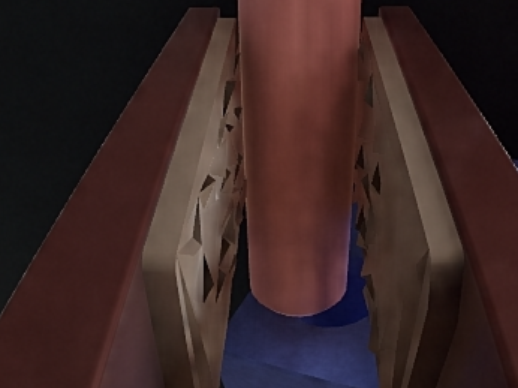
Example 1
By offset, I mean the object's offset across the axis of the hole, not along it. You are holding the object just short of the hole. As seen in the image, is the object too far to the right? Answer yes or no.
No
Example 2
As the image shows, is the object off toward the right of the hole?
No
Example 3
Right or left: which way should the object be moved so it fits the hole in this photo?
right
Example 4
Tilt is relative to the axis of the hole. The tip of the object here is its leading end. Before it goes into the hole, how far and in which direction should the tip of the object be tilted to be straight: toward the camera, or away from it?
6° away from the camera
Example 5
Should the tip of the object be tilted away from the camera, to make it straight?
Yes
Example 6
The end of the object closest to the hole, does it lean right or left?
It leans left.
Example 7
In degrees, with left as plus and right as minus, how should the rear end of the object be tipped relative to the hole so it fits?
+8°
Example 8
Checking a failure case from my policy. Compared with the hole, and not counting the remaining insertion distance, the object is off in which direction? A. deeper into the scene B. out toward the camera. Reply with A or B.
B
